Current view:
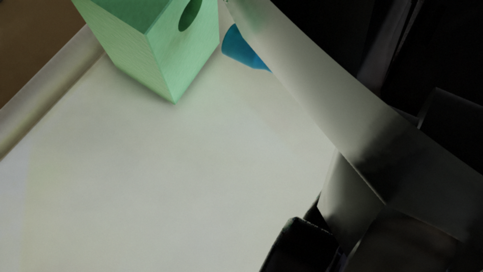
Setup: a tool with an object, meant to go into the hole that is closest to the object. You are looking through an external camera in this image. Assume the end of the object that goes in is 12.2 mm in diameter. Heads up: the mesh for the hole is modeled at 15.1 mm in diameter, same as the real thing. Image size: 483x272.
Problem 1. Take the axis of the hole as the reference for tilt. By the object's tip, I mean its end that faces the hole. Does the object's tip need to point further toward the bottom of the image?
No

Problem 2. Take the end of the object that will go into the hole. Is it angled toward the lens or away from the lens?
Away from the lens

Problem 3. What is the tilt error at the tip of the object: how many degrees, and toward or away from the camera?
6° away from the camera

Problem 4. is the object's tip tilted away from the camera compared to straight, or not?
yes
